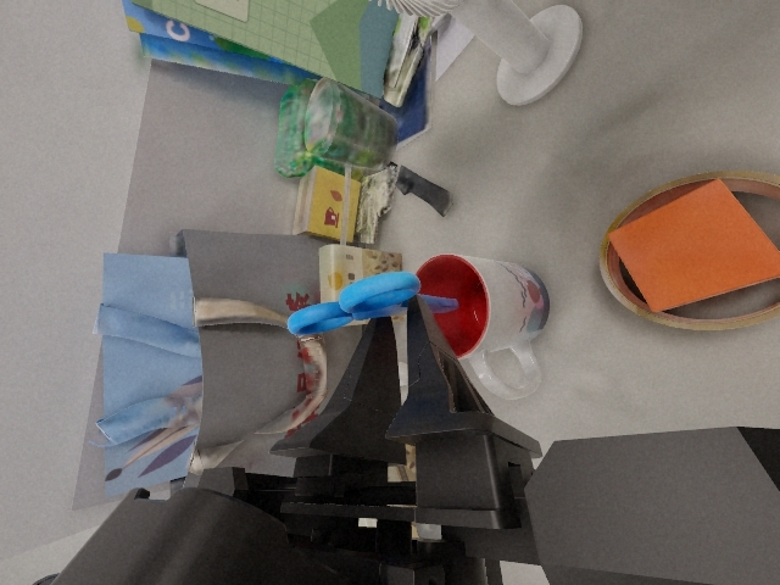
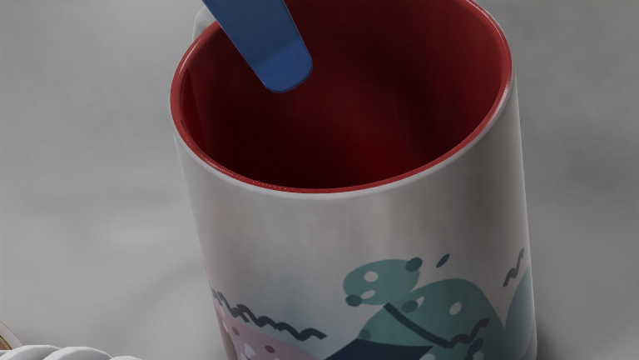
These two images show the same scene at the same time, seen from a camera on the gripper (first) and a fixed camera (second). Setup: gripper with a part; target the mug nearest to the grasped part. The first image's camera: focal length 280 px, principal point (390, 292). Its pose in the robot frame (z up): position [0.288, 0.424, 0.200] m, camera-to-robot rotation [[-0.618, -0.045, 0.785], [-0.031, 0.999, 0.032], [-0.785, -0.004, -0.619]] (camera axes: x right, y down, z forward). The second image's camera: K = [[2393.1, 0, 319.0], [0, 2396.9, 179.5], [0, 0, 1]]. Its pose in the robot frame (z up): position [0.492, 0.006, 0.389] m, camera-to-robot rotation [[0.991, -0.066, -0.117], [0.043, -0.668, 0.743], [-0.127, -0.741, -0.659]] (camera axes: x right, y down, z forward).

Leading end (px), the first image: (452, 306)
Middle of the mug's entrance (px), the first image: (442, 306)
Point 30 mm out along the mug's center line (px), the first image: (413, 308)
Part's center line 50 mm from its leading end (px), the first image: (419, 305)
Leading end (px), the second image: (293, 81)
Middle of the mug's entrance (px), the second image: (339, 76)
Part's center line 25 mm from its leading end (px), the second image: (248, 7)
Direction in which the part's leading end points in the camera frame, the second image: [0.41, 0.65, 0.64]
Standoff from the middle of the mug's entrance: 1 mm
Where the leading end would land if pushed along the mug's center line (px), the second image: (294, 84)
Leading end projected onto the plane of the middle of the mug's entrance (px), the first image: (453, 306)
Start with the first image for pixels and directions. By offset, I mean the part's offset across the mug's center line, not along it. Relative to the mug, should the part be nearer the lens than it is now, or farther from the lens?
Farther
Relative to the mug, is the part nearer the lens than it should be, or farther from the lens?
Nearer
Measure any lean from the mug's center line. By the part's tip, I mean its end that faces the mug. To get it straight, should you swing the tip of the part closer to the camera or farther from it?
closer
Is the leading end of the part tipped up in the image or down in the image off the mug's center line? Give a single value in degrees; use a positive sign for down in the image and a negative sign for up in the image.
1
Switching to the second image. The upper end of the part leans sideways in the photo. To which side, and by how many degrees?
Left, 17°
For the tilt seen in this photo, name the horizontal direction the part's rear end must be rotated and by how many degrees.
Right, 17°
